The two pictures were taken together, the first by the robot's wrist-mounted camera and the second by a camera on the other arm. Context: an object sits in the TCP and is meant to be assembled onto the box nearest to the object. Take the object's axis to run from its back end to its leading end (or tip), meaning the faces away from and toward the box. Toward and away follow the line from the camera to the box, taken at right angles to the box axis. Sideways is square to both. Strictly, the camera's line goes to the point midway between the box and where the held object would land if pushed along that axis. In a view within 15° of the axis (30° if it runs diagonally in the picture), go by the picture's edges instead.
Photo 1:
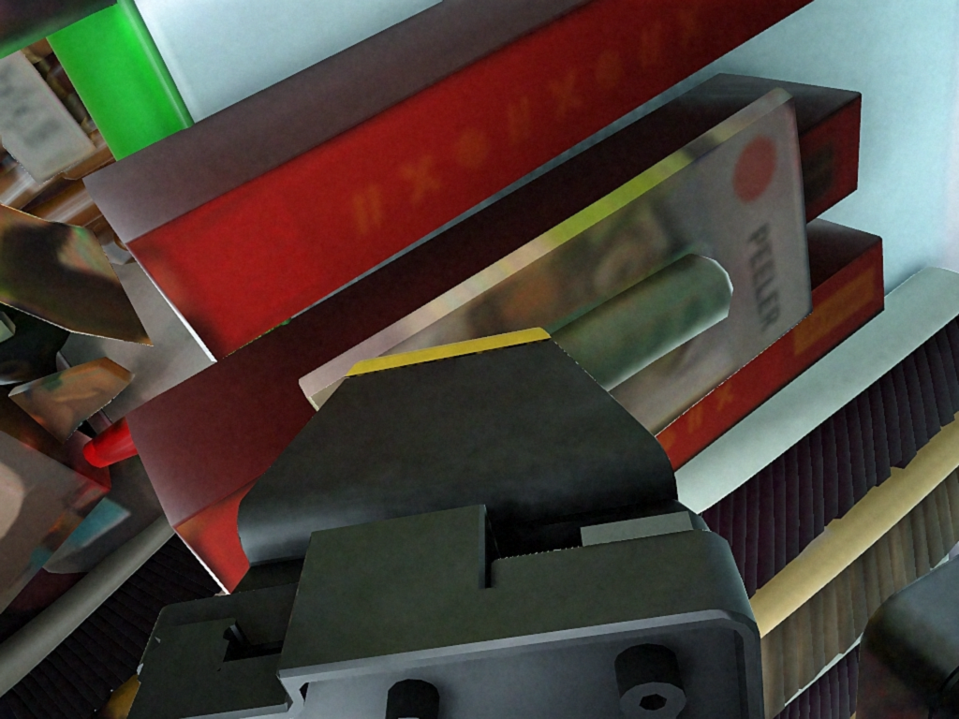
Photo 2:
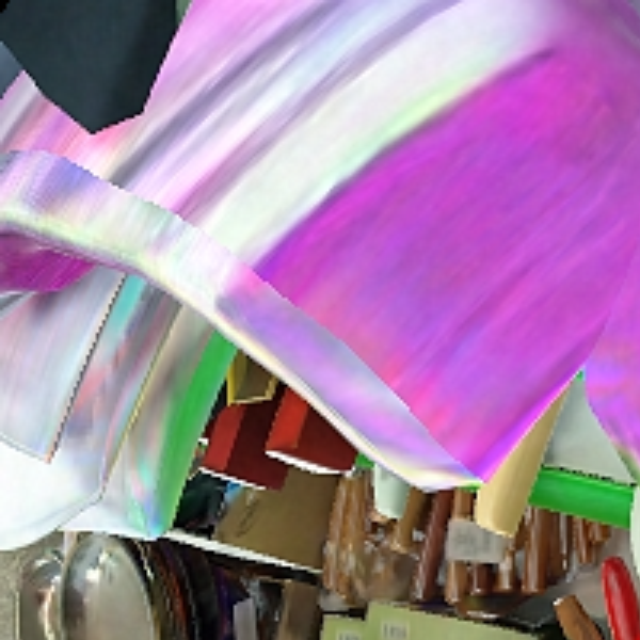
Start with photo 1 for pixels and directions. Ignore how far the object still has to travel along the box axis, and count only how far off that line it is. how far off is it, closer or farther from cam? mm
farther, 2 mm
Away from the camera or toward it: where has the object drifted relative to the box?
Away from it
